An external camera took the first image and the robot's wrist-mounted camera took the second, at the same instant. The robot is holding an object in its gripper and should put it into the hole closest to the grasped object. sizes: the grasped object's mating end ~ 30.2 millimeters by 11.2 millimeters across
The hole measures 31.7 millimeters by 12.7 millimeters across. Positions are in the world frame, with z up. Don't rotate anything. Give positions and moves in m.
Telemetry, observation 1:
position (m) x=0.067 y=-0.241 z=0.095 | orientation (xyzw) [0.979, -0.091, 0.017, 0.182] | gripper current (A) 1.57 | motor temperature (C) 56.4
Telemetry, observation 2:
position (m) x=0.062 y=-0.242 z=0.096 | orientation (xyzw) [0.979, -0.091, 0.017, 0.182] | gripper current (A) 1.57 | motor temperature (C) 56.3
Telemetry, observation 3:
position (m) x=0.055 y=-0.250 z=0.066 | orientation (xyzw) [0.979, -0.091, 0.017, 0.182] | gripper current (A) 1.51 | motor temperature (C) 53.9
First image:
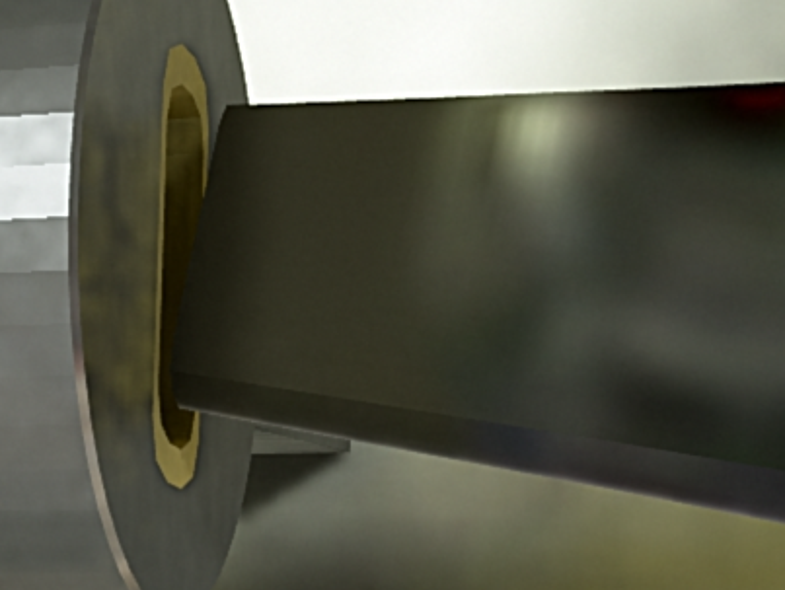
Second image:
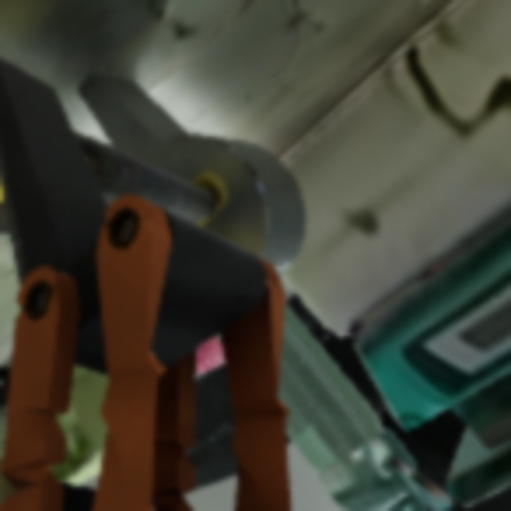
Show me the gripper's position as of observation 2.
x=0.062 y=-0.242 z=0.096
